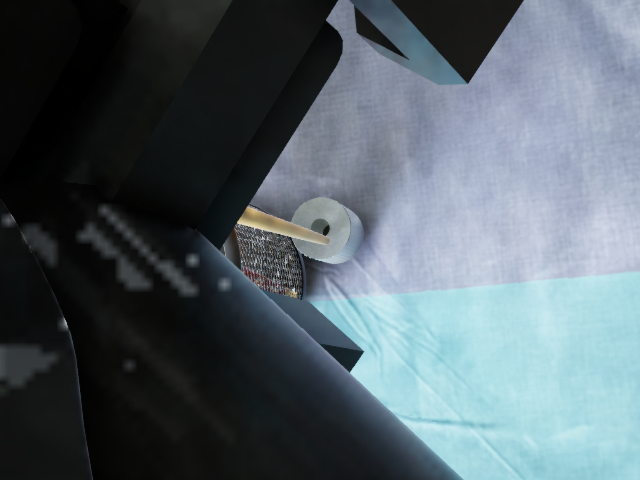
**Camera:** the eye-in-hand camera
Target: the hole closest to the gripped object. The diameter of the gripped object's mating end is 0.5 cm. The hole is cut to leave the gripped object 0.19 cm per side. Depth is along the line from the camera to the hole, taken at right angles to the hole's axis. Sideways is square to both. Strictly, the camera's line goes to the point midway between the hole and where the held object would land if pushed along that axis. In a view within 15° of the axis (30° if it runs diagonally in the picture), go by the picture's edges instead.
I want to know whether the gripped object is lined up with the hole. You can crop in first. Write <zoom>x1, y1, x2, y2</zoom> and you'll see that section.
<zoom>280, 180, 380, 280</zoom>
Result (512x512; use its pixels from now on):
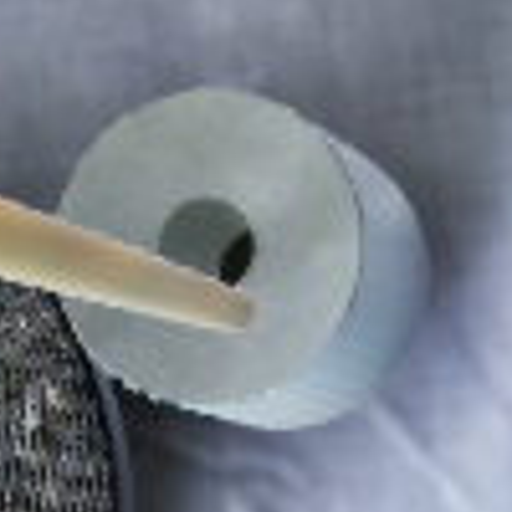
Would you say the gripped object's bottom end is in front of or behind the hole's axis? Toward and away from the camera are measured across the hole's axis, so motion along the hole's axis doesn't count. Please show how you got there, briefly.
Leading end at (238, 312), hole at (206, 246)
Gap along the axis ≈ 4.9 mm
Pushed straight in, it lands at (252, 317)
Its miss has a component of 69.8 px toward the viewer
Scale that way ≈ 10.87 px/mm
Offset = 69.8 / 10.87 = 6.4 mm
Final answer: in front
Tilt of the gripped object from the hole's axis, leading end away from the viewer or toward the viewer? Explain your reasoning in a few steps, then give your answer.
Leading end at (238, 312)
30 mm back along its center line: (80, 263)
If it were straight, that would be at (147, 276)
The difference has a component of 68.8 px away from the viewer
At about 12.05 px/mm, that's 68.8 / 12.05 = 5.7 mm
Its rear end leans asin(5.7 / 30) = 11° that way, so its leading end points toward the viewer
Final answer: toward
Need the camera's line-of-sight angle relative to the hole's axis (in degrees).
16°
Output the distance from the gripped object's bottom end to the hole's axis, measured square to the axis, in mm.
7.7 mm
